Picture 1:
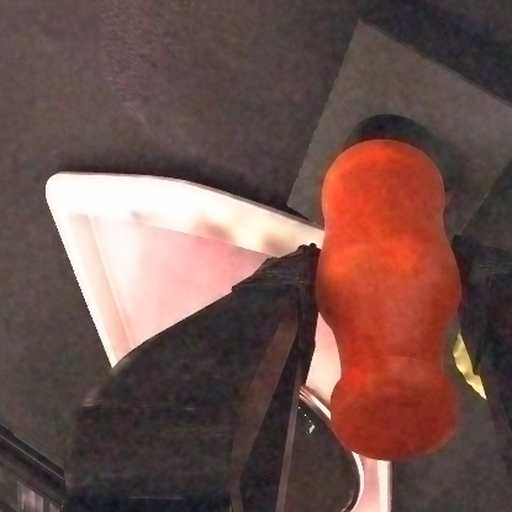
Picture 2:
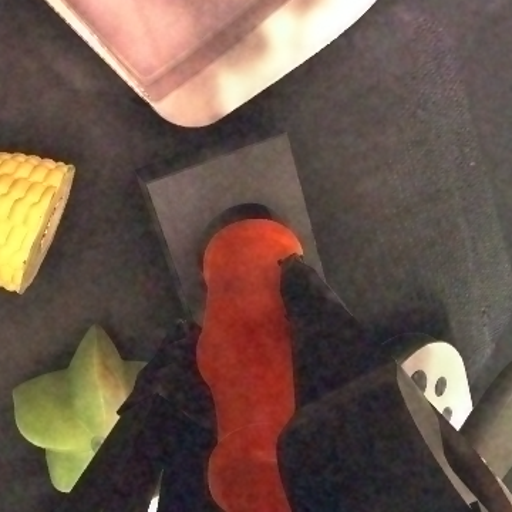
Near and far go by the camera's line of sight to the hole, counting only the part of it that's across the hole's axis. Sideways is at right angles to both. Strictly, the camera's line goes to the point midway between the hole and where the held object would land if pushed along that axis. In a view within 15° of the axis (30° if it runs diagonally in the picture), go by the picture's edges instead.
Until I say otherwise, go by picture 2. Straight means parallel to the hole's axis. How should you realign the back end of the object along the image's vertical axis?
Tilt it up
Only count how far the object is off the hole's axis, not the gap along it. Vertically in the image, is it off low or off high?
High
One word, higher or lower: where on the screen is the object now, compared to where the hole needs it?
higher
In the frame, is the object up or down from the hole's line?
It's up from the line in the frame.
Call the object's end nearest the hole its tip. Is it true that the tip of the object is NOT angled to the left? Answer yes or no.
yes
